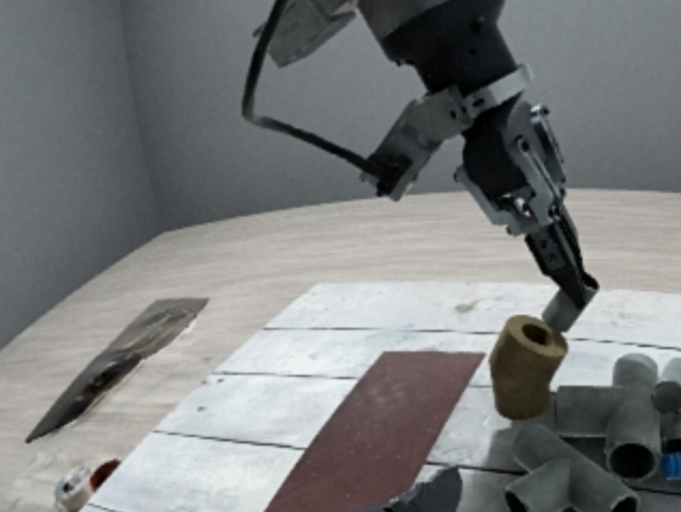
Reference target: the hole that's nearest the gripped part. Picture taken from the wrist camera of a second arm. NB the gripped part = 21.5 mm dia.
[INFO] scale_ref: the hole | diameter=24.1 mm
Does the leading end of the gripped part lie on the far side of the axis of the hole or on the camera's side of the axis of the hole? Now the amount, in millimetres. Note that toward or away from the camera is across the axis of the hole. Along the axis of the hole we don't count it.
Can't tell exactly from this view: somewhere between 8 mm to the far side and 21 mm to the far side. I'd look again from closer, or from another side.
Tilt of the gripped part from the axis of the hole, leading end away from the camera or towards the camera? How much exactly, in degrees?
away, 2 deg
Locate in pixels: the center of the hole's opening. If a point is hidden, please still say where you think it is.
(538, 334)
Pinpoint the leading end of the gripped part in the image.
(555, 322)
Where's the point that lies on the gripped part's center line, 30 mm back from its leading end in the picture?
(579, 288)
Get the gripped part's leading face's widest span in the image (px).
32 px
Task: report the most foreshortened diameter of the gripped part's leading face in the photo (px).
15 px
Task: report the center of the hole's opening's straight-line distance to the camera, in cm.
39.2 cm
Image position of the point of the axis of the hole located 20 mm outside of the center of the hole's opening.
(551, 310)
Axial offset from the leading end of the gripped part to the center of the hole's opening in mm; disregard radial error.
8 mm
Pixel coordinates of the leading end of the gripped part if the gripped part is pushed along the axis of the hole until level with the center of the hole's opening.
(550, 331)
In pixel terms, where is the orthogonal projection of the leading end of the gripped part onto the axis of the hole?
(543, 325)
